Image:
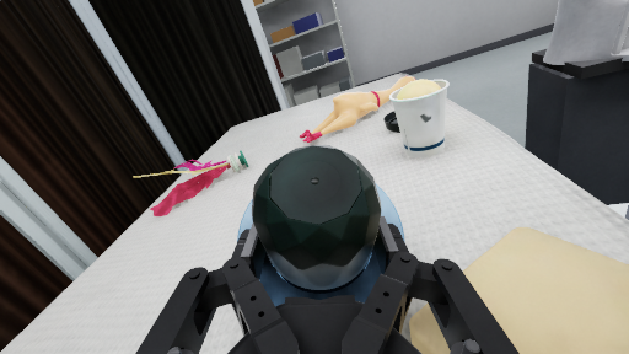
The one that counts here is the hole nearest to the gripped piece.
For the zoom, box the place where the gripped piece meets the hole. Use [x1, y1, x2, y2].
[210, 140, 390, 320]
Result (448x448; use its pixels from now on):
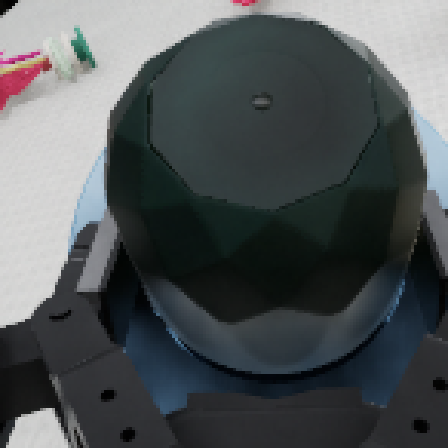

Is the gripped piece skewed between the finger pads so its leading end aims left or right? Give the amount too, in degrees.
Right, 1°

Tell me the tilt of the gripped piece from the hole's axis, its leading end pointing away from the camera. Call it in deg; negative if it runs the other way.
-6

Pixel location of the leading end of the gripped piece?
(272, 229)

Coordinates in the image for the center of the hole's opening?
(273, 236)

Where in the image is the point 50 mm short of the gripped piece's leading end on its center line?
(263, 142)

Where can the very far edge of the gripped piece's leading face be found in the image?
(258, 115)

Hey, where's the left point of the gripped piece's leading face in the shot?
(137, 246)

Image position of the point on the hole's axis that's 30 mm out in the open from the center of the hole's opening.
(269, 202)

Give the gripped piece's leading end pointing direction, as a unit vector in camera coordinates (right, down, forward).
[0.05, 0.55, 0.83]

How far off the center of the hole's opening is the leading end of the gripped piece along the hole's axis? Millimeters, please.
Can't tell exactly at this size: about 0 to 9 mm. A closer look would help.

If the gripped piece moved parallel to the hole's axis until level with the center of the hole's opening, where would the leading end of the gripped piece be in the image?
(273, 233)
